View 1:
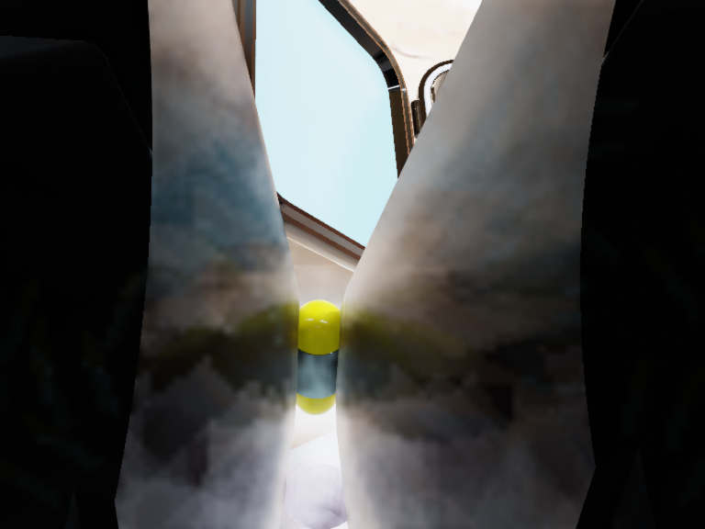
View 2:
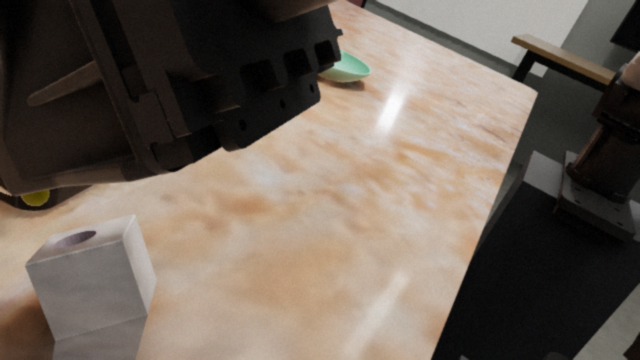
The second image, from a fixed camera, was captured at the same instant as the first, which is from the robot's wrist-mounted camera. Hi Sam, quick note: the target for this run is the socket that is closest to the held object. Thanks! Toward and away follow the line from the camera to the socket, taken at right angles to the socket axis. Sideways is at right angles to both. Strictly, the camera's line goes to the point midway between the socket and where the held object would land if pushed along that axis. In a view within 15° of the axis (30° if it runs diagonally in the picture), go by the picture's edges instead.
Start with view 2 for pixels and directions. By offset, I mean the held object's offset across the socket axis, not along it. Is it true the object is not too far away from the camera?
No

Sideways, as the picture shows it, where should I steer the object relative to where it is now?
Further right

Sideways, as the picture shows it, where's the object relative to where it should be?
Too far left
